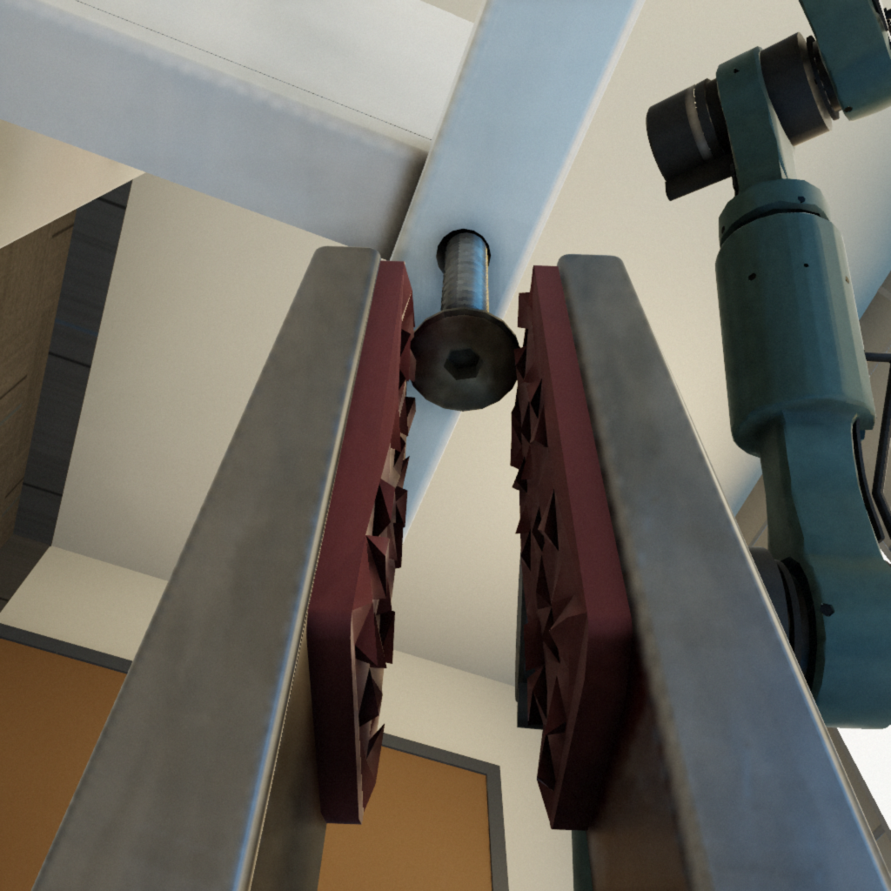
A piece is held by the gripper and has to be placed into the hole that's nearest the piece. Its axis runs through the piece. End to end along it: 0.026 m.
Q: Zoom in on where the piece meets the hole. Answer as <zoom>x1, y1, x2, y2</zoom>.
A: <zoom>390, 170, 610, 390</zoom>
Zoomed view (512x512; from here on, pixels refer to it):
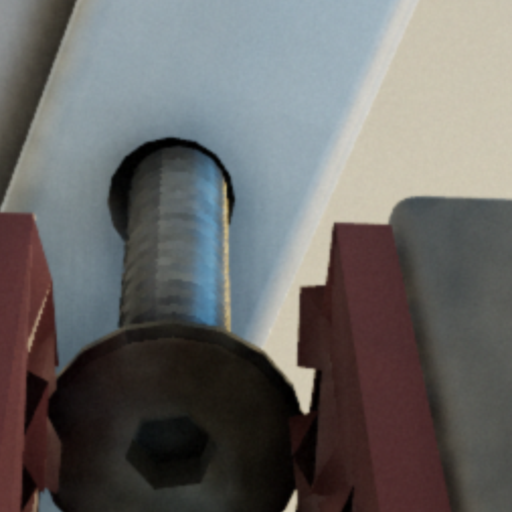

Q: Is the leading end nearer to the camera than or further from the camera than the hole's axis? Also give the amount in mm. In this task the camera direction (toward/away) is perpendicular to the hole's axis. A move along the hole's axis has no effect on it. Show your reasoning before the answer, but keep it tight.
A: Leading end at (177, 189), hole at (171, 200)
Gap along the axis ≈ 3.2 mm
Pushed straight in, it lands at (177, 171)
Its miss has a component of 29.3 px nearer to the camera
Scale that way ≈ 19.61 px/mm
Offset = 29.3 / 19.61 = 1.5 mm
So: 1.5 mm nearer

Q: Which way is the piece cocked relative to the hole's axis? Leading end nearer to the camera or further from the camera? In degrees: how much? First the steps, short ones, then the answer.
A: Leading end at (177, 189)
20 mm back along its center line: (172, 380)
If it were straight, that would be at (181, 329)
The difference has a component of 51.8 px further from the camera
At about 23.6 px/mm, that's 51.8 / 23.6 = 2.2 mm
Its rear end leans asin(2.2 / 20) = 6° that way, so its leading end points nearer to the camera
So: 6 degrees nearer

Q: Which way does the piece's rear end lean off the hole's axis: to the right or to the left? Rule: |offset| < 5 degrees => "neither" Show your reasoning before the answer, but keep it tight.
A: Leading end at (177, 189)
20 mm back along its center line: (172, 380)
If it were straight, that would be at (181, 329)
The difference has a component of 9.8 px to the left
At about 24.94 px/mm, that's 9.8 / 24.94 = 0.4 mm
Its rear end leans asin(0.4 / 20) = 1° that way, so its leading end points to the right
So: neither
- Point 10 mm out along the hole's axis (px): (172, 262)
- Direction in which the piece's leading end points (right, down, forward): [0.03, -0.58, 0.82]
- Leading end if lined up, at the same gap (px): (171, 219)
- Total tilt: 6 degrees
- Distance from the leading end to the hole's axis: 1.5 mm
